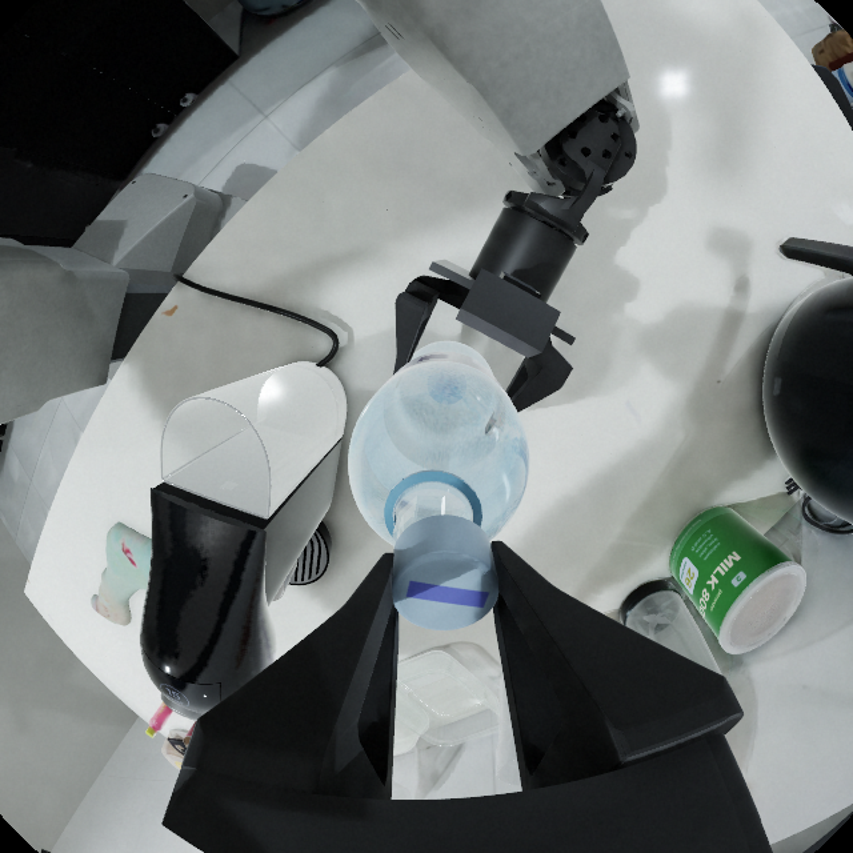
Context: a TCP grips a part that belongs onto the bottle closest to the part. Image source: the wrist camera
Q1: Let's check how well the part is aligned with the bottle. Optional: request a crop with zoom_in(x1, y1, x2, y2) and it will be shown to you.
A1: zoom_in(360, 440, 550, 630)
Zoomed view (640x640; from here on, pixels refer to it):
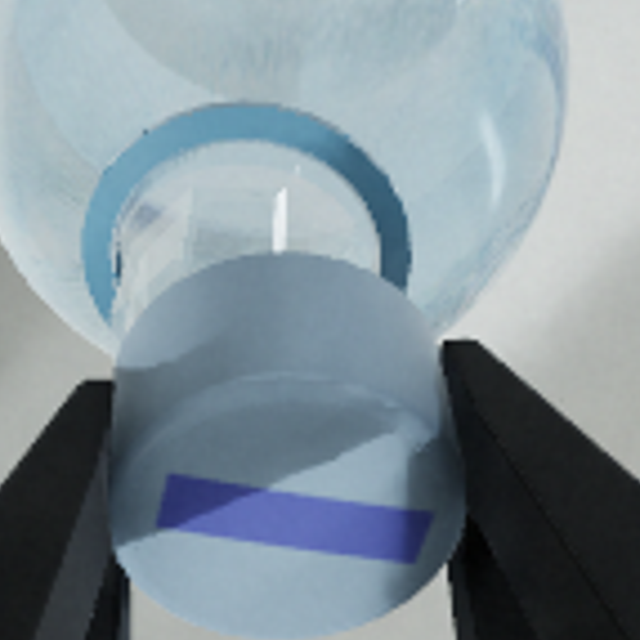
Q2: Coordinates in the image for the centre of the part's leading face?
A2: (278,393)
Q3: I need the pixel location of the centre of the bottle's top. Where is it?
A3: (233,361)
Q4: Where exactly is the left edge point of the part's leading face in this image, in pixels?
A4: (111,385)
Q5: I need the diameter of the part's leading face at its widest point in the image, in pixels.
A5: 331 px
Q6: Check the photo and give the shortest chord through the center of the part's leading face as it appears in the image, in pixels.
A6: 262 px
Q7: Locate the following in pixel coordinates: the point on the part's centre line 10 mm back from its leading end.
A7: (284,465)
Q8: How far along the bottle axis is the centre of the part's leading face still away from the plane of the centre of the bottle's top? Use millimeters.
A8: 2 mm
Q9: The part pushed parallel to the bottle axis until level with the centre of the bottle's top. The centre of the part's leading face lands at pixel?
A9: (279,380)
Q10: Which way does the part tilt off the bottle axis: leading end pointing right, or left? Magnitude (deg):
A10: Left, 4 degrees
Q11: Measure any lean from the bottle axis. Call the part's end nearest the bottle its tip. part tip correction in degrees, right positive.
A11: 4
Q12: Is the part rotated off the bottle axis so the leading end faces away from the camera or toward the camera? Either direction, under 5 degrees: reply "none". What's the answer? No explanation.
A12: none
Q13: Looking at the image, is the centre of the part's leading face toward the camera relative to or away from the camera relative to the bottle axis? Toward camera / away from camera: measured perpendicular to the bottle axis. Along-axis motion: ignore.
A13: Away
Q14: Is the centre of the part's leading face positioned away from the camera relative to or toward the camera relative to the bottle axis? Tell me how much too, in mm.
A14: Away, 2 mm
